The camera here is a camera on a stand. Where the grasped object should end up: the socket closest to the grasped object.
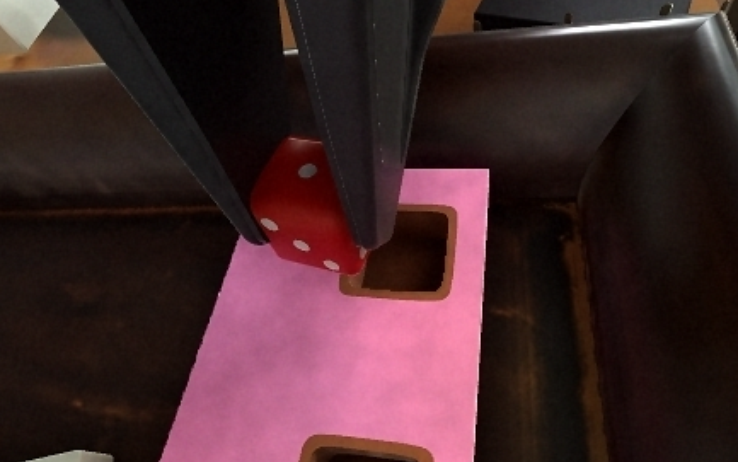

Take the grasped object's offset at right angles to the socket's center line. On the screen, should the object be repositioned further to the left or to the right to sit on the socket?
It should be repositioned further to the right.
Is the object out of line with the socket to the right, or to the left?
left
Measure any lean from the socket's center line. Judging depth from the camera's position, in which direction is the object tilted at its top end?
Away from the camera's position
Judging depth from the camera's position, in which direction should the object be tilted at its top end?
Toward the camera's position
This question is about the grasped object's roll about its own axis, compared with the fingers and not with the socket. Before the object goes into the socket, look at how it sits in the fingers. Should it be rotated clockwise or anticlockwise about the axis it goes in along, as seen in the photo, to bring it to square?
It should be rotated anticlockwise.
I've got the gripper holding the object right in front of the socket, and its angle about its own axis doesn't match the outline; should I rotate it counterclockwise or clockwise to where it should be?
Rotate it 11° counterclockwise.
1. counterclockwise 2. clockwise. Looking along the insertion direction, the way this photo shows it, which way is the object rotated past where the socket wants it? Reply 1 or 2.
2
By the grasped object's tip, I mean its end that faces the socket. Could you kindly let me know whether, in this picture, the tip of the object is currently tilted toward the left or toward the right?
The tip is tilted toward the left.
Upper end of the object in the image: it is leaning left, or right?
right
